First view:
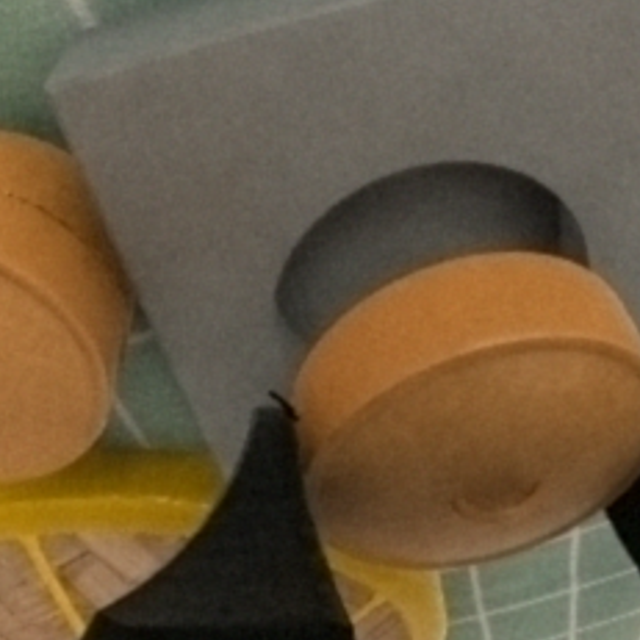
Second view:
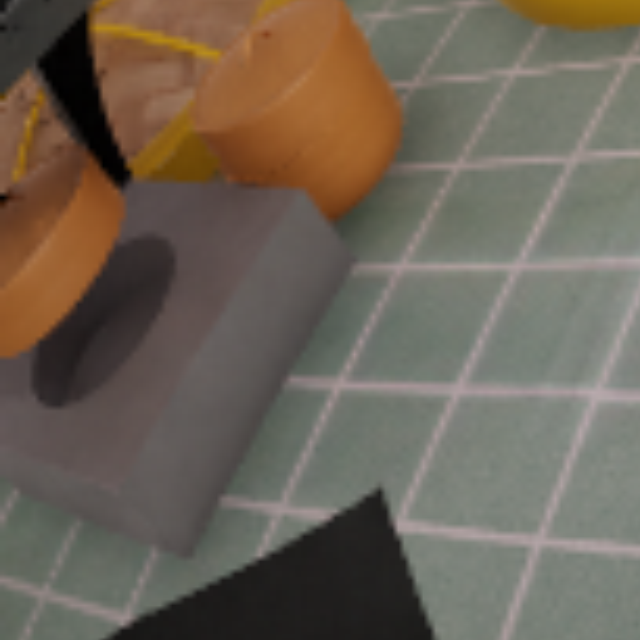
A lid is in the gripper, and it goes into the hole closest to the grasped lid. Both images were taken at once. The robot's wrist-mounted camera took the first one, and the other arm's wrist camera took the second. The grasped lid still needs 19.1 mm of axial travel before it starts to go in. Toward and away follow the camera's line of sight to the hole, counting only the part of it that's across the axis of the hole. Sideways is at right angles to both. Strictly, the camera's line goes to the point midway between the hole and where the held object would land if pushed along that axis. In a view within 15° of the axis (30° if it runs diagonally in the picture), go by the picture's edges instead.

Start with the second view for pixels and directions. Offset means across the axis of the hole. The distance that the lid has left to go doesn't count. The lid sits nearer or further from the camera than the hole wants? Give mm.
Further, 3.3 mm.
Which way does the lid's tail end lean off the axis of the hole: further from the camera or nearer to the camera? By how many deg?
3° further
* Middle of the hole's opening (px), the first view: (436, 309)
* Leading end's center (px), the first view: (466, 393)
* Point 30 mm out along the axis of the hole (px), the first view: (475, 427)
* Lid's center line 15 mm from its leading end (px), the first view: (488, 462)
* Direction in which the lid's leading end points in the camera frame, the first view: [0.02, -0.61, 0.80]
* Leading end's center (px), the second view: (54, 271)
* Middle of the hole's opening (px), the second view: (101, 317)
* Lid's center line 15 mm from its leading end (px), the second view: (21, 232)
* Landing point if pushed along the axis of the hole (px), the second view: (94, 319)
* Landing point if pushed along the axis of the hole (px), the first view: (443, 323)
